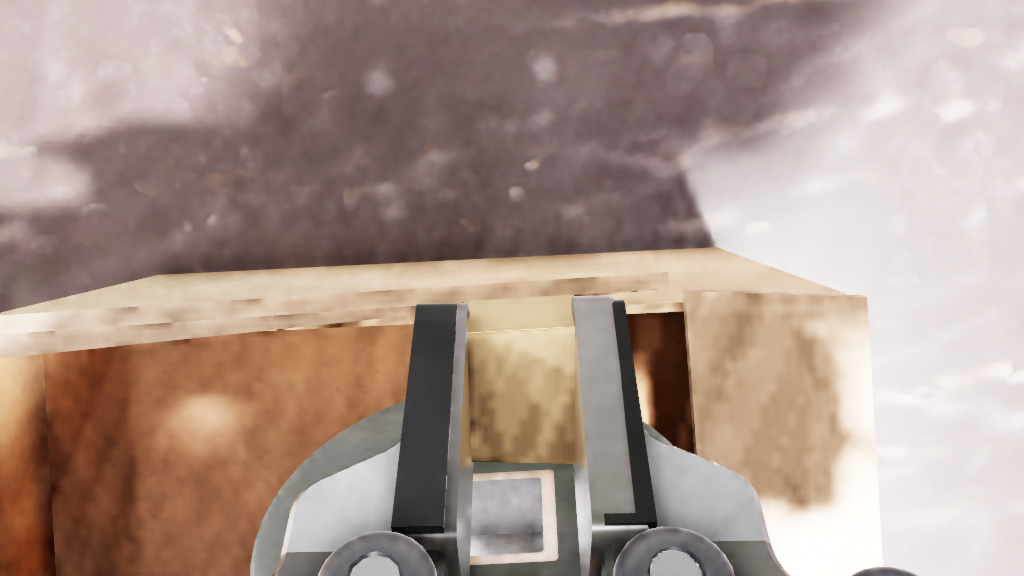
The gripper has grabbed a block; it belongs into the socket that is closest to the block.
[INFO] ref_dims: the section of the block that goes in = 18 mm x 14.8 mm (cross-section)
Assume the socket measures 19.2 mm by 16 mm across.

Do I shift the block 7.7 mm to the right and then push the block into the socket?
Not yet. That move goes the wrong way. Swing the block's rear end 6.2° to the left and 12.4° toward the viewer, pivoting on its leading end. Shift the block 7.7 mm to the left. Then slide it straight in.
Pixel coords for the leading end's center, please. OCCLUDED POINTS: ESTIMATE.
(523, 439)
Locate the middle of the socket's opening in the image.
(480, 516)
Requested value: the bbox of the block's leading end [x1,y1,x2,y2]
[459, 416, 587, 465]
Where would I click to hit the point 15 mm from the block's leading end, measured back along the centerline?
(525, 343)
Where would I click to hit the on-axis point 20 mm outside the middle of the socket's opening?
(467, 413)
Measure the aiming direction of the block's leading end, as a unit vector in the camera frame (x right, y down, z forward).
[-0.01, 0.96, 0.29]
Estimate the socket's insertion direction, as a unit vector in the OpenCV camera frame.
[0.08, 0.87, 0.49]
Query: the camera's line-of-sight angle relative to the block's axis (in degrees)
63.1
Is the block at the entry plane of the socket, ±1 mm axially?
No
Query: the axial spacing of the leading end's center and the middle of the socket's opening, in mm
14.2
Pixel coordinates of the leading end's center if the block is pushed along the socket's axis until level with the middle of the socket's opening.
(530, 511)
